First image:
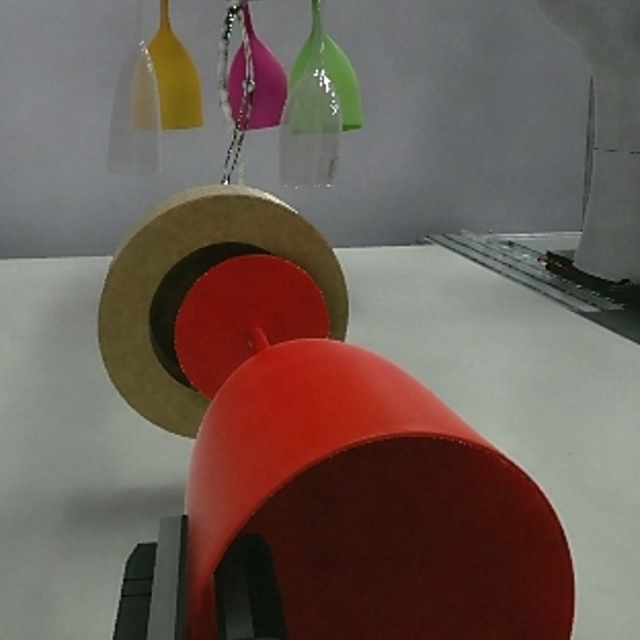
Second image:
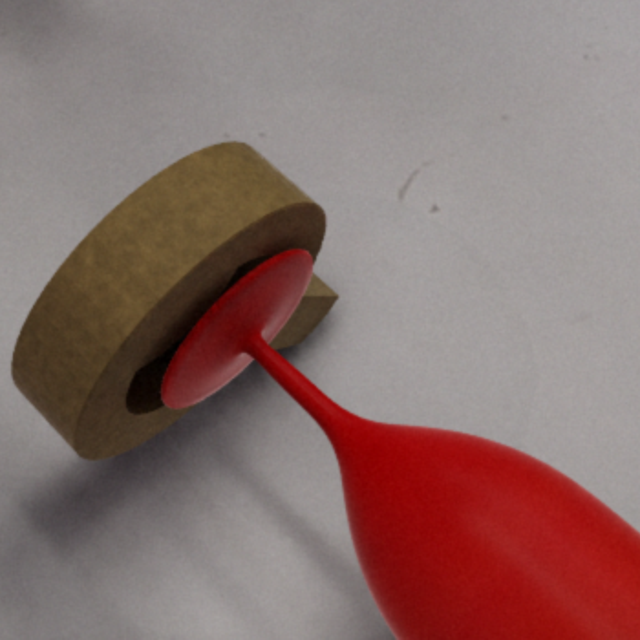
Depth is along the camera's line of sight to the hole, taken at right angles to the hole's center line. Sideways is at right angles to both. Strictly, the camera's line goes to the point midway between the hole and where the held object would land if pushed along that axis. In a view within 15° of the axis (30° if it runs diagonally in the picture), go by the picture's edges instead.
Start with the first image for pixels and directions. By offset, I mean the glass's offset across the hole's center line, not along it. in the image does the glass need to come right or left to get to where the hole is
left
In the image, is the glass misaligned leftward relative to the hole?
No
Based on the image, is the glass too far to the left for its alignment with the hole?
No
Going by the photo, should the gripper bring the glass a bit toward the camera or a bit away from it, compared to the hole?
A bit toward the camera, 9.0 mm.
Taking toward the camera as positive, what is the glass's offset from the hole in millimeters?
-9.0 mm
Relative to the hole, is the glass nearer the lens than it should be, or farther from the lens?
Farther
